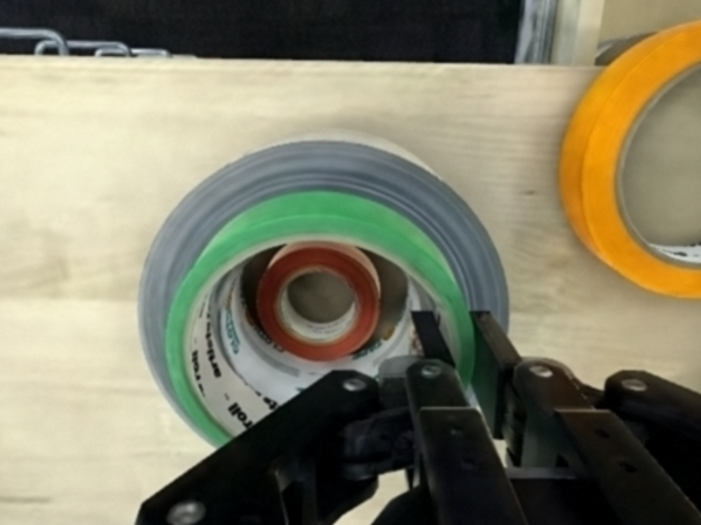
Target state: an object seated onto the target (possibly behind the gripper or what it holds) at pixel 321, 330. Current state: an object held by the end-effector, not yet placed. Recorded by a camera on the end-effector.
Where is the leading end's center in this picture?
[322, 320]

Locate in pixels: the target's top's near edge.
[346, 140]

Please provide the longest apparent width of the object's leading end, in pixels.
272 px

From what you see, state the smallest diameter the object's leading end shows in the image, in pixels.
235 px

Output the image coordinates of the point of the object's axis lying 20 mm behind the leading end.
[319, 352]

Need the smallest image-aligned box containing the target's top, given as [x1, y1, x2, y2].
[138, 141, 508, 481]

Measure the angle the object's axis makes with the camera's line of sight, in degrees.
29°

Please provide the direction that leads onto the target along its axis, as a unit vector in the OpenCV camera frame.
[0.03, -0.32, 0.95]

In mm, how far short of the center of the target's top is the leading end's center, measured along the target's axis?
18 mm

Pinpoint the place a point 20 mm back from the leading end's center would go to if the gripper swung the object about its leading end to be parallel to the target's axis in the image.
[319, 348]

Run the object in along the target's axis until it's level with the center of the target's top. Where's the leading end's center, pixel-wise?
[325, 300]

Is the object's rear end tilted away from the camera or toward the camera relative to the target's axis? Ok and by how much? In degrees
Away, 4°

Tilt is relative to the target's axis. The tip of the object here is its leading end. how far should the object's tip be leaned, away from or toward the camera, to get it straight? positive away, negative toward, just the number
+4°

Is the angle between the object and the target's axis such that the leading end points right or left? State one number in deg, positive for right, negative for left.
-1

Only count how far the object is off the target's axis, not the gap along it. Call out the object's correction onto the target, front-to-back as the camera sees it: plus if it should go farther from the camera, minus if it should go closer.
+12 mm
